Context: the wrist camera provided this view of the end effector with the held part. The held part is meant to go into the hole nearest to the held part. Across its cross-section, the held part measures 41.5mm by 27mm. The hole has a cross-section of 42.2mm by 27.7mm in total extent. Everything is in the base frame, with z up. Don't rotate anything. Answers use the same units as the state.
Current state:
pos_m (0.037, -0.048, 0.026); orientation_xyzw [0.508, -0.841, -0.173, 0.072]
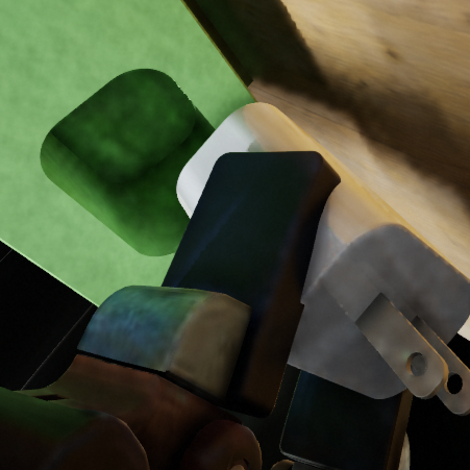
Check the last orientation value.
[0.508, -0.841, -0.173, 0.072]
